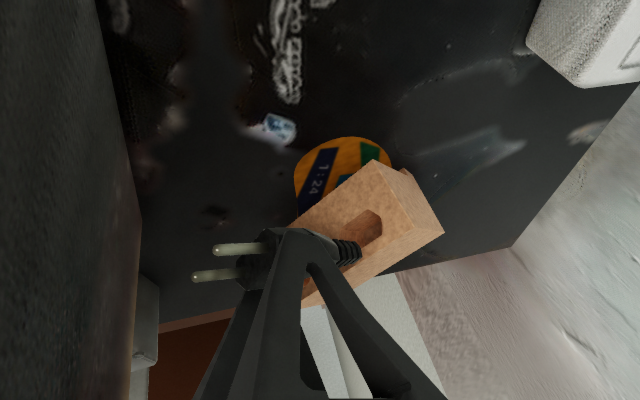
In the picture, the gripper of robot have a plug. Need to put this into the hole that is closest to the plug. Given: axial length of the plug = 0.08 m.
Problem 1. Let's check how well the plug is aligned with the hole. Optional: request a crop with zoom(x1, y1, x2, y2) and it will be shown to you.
zoom(170, 100, 400, 330)
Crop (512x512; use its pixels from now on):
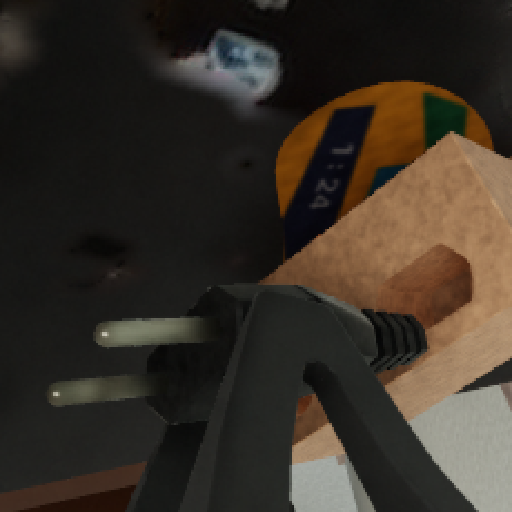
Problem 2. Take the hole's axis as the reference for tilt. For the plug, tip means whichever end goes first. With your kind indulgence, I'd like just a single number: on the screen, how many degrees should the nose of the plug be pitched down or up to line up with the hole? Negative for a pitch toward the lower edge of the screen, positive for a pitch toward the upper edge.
-4°
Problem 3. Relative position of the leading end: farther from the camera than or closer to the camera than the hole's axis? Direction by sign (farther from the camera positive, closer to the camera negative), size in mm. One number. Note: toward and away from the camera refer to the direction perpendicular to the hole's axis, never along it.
2
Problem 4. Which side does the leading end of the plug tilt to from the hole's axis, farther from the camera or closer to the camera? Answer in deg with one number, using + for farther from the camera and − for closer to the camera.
-12
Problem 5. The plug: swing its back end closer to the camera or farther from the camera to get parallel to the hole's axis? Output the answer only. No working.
closer
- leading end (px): [409, 339]
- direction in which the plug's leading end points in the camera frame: [0.72, 0.05, 0.69]
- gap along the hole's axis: 2 mm
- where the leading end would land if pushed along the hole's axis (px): [413, 339]
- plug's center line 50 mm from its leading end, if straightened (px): [271, 339]
